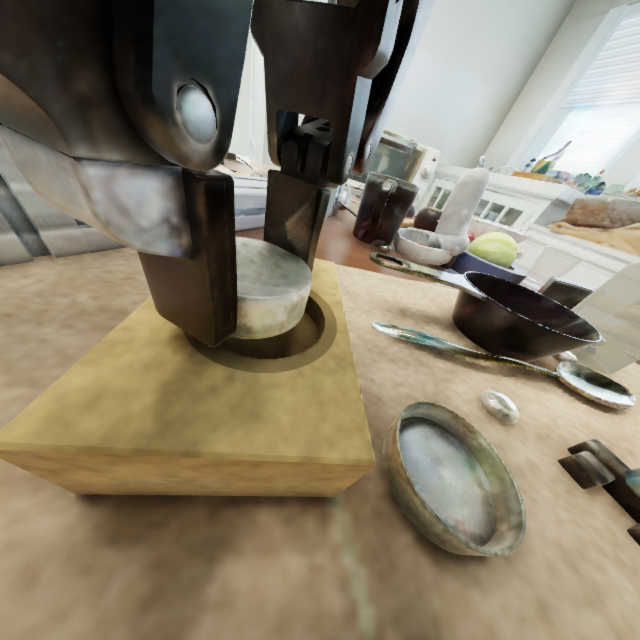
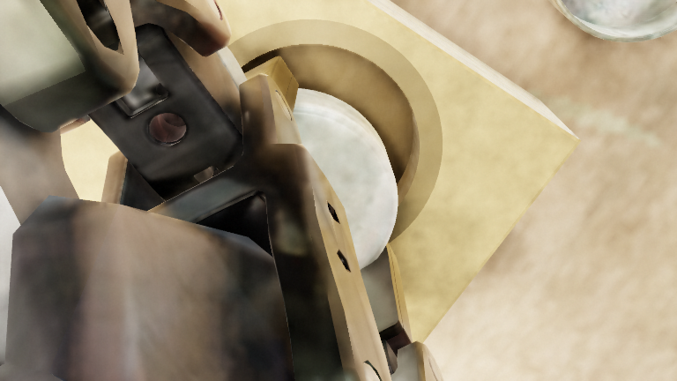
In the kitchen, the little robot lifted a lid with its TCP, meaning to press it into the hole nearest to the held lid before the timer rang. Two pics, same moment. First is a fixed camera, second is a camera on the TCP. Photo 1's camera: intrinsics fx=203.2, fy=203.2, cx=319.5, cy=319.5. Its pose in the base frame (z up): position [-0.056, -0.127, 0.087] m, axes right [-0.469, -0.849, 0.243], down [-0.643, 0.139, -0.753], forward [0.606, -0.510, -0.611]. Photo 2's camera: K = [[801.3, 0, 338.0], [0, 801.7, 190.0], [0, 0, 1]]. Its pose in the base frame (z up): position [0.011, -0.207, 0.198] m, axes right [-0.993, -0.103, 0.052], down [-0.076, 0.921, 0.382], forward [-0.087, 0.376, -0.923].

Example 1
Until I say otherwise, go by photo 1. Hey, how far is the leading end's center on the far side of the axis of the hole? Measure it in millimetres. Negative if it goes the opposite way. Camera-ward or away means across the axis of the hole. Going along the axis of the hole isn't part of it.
1
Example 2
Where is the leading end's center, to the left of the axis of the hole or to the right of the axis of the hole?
left
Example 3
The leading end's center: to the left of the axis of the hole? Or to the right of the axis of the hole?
left
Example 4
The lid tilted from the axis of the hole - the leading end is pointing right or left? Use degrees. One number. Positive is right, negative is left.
-1.1
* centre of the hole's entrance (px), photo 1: [267, 311]
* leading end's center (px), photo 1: [250, 300]
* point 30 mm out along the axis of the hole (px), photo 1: [276, 231]
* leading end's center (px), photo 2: [294, 179]
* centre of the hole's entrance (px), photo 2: [312, 150]
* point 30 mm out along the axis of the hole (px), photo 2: [315, 206]
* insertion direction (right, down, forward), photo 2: [-0.05, -0.38, 0.92]
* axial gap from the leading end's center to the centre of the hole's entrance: 3 mm
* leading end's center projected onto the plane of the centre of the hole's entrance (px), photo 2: [294, 174]
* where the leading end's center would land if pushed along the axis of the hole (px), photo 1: [250, 307]
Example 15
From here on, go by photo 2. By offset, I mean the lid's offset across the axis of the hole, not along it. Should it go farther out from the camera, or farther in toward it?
Farther in toward the camera, 5 mm.
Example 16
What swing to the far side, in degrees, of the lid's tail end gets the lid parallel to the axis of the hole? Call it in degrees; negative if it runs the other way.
1.1
